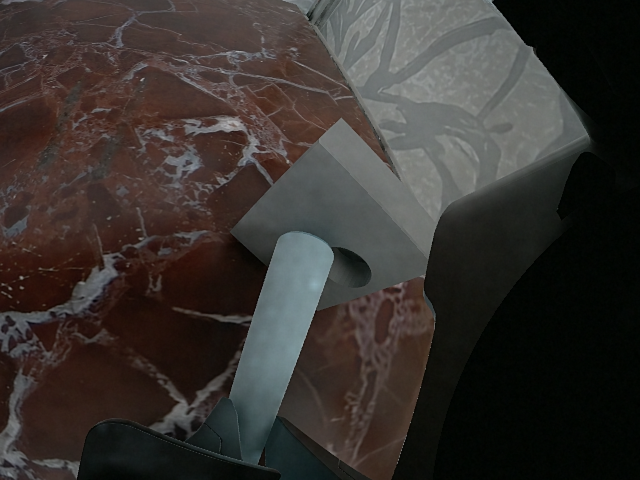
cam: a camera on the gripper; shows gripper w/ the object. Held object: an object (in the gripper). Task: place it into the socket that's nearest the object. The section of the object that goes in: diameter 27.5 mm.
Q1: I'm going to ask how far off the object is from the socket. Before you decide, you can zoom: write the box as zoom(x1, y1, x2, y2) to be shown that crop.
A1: zoom(120, 100, 500, 480)
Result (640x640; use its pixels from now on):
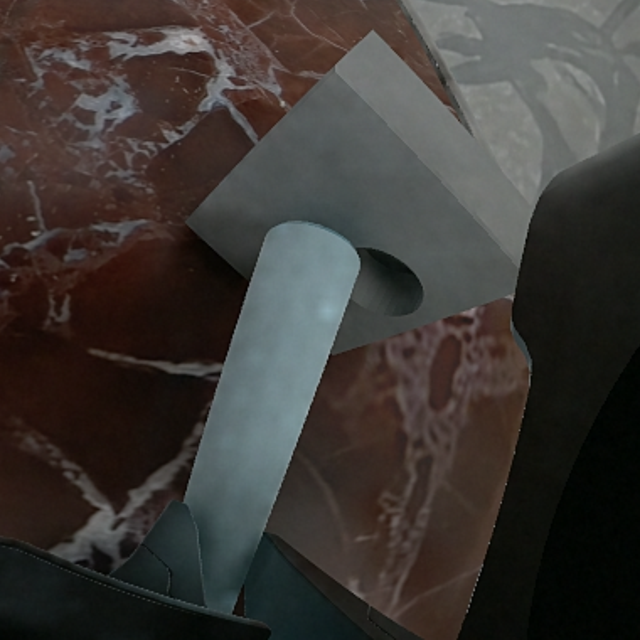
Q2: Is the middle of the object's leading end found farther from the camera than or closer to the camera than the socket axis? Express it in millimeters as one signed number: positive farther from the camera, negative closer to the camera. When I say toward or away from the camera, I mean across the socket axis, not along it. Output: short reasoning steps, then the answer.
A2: Leading end at (315, 244), socket at (377, 283)
Gap along the axis ≈ 4.3 mm
Pushed straight in, it lands at (322, 235)
Its miss has a component of 13.6 px closer to the camera
Scale that way ≈ 2.13 px/mm
Offset = 13.6 / 2.13 = 6.4 mm
Answer: -6.4
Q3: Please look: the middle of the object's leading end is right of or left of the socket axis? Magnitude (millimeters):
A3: Left, 21.3 mm
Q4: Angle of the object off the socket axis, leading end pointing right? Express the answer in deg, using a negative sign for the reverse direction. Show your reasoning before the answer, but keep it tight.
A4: Leading end at (315, 244)
50 mm back along its center line: (258, 412)
If it were straight, that would be at (220, 386)
The difference has a component of 44.3 px right
At about 4.23 px/mm, that's 44.3 / 4.23 = 10.5 mm
Its rear end leans asin(10.5 / 50) = 12° that way, so its leading end points left
Answer: -12
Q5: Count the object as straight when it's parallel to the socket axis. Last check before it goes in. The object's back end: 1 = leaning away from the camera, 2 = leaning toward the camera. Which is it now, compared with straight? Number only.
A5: 1
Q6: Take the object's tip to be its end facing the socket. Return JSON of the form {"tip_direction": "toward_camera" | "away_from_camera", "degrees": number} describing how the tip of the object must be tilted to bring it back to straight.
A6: {"tip_direction": "away_from_camera", "degrees": 7}
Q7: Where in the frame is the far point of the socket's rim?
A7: (361, 306)
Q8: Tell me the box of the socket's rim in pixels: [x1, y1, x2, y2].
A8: [333, 247, 423, 316]
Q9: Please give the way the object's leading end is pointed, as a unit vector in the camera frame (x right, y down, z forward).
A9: [0.26, -0.80, 0.54]
